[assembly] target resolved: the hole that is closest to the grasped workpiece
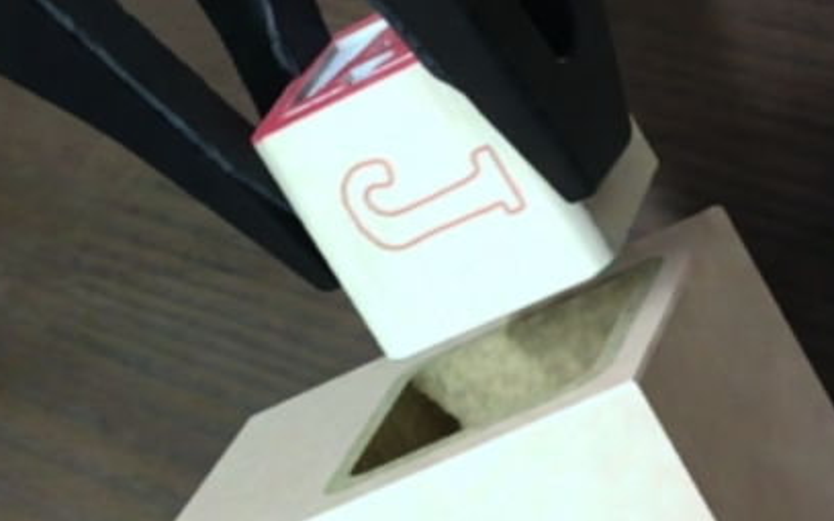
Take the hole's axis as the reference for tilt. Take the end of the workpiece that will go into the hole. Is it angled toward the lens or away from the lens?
Away from the lens

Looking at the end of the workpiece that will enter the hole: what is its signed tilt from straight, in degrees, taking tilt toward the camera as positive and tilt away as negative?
-4.0°

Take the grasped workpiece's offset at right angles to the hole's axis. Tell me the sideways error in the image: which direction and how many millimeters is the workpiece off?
Right, 9.3 mm

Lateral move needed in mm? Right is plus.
-9.3 mm

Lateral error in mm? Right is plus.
9.3 mm

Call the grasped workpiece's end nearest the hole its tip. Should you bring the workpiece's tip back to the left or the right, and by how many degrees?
The left, 1.6°

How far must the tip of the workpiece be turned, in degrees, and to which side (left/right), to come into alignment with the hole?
1.6 degrees, left

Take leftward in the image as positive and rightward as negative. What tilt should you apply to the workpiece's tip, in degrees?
1.6°
